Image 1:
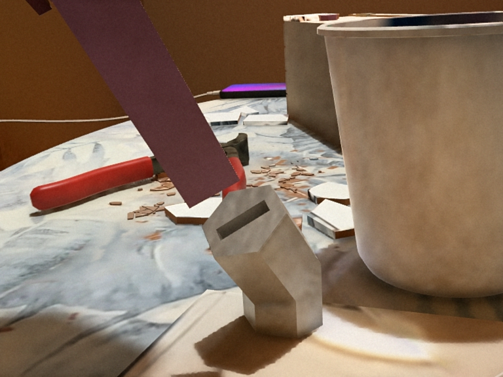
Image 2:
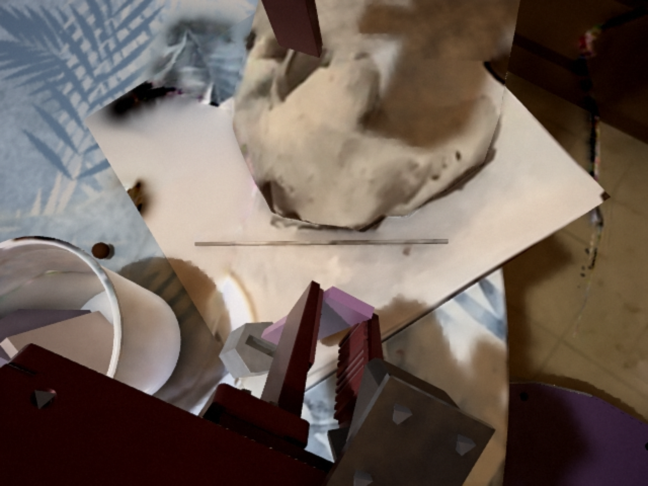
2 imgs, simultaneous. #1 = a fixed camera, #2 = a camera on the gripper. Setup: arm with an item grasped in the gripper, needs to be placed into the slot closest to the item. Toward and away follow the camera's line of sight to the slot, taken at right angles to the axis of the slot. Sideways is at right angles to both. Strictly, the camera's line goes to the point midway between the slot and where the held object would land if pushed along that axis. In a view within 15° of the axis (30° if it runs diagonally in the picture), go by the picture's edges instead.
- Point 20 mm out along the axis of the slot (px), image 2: (273, 341)
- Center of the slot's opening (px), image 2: (261, 346)
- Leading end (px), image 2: (277, 340)

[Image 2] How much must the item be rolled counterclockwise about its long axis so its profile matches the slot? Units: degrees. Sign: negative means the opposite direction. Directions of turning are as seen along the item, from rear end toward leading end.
-1

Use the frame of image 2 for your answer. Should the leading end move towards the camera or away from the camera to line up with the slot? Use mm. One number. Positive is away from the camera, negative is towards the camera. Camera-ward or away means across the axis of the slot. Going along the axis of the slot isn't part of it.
-2

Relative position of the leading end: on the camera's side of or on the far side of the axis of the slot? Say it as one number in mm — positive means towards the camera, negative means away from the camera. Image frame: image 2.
-2
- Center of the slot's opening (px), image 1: (242, 220)
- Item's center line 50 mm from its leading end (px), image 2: (306, 325)
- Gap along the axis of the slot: 20 mm
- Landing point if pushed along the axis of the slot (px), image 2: (265, 345)
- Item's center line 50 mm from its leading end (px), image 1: (141, 72)
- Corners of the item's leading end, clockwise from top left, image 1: (186, 200), (236, 172), (240, 180), (189, 208)

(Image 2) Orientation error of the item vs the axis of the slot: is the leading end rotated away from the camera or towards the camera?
Away

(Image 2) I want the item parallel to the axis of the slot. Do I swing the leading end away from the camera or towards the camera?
Towards
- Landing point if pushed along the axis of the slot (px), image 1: (239, 224)
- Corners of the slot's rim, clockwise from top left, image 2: (249, 334), (278, 349), (274, 358), (245, 343)
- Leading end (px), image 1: (213, 190)
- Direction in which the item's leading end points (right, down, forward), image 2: [-0.38, 0.33, 0.87]
